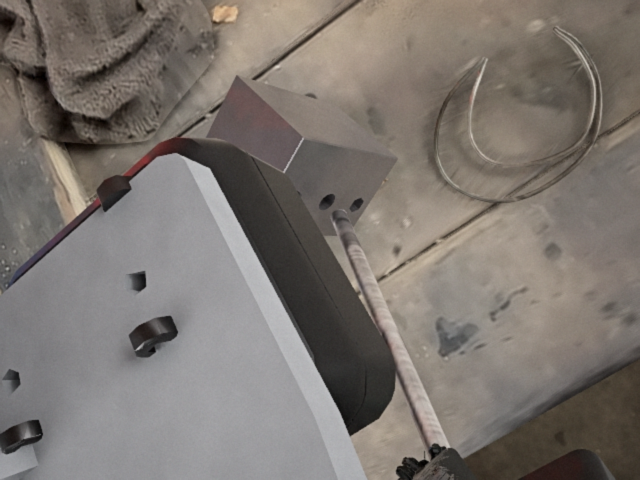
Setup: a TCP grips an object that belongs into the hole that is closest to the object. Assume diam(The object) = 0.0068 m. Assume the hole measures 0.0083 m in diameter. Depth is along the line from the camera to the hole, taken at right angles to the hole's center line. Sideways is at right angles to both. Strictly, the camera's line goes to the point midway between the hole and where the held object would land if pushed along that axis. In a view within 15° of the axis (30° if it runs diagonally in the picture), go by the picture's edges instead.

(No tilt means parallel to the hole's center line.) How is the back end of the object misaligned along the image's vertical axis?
Tilted down
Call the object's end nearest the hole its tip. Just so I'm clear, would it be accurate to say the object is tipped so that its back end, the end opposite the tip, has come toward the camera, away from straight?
Yes
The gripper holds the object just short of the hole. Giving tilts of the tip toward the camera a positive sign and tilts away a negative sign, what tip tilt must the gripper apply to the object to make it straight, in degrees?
+18°
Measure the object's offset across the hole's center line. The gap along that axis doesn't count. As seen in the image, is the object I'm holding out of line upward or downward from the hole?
downward
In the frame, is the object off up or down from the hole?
down
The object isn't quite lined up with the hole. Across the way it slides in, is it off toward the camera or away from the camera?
away
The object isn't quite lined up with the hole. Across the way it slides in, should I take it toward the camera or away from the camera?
toward
